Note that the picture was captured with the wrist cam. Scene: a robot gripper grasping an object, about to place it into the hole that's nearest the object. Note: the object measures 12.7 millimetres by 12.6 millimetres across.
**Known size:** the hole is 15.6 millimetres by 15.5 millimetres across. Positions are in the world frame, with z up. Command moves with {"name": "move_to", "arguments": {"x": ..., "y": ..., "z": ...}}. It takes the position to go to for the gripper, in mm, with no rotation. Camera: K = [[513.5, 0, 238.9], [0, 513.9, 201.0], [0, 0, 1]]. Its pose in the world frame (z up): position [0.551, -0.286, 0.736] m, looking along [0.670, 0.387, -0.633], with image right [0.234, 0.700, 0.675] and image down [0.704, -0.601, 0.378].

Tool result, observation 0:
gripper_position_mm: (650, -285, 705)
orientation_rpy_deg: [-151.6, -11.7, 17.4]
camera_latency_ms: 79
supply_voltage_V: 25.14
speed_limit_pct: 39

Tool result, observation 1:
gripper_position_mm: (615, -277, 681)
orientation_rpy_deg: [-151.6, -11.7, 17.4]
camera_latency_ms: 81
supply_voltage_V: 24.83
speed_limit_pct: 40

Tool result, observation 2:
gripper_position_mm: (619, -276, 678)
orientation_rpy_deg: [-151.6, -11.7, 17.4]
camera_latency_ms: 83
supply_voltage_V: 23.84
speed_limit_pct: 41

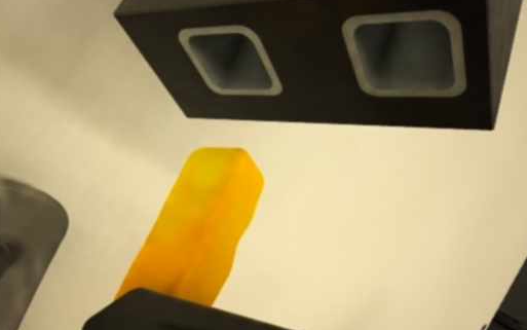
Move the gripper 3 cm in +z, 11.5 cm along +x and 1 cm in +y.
{"name": "move_to", "arguments": {"x": 734, "y": -266, "z": 708}}
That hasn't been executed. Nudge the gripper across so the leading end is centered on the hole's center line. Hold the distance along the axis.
{"name": "move_to", "arguments": {"x": 614, "y": -280, "z": 671}}
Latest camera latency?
83 ms
